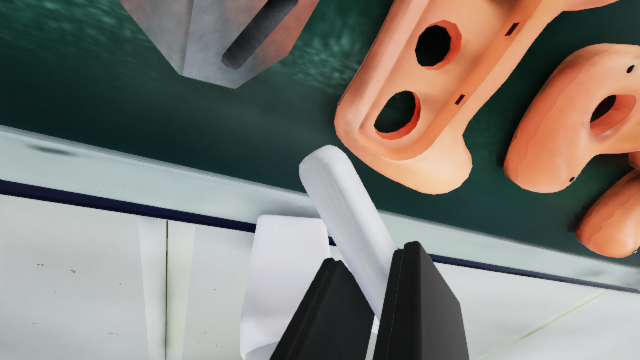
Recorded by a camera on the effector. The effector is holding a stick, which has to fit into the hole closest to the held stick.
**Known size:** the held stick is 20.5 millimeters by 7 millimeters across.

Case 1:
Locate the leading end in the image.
(312, 152)
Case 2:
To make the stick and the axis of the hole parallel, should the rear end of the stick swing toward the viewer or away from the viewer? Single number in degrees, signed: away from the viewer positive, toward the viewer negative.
2
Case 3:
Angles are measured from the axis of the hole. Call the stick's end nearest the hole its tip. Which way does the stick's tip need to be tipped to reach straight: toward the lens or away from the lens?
Toward the lens, by 2°.
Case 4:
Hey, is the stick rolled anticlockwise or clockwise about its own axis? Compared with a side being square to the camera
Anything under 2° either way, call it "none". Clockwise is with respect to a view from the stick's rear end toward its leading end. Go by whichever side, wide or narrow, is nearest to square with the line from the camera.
Clockwise
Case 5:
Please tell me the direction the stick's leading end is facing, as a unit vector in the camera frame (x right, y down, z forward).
[-0.48, -0.88, -0.06]
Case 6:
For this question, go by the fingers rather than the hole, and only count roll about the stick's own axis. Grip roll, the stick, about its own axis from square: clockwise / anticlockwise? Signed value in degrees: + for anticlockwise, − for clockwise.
22
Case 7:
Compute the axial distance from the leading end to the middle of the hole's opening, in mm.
27.5 mm
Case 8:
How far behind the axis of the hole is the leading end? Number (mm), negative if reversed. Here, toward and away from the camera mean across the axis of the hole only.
13.0
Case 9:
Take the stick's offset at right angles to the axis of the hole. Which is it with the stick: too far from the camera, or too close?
Too far from the camera, 13.0 mm.
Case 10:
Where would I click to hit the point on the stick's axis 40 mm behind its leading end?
(376, 270)
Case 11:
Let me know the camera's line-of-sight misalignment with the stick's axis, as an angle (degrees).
86°
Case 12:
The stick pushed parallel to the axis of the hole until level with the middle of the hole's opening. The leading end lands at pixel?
(251, 75)
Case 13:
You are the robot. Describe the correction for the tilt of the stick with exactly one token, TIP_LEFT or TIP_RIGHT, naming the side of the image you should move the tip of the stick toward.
TIP_LEFT
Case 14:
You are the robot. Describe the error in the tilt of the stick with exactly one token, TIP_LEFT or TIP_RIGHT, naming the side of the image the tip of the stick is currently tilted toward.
TIP_RIGHT
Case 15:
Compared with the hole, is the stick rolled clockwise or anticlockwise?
Anticlockwise
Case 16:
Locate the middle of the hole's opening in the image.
(259, 30)
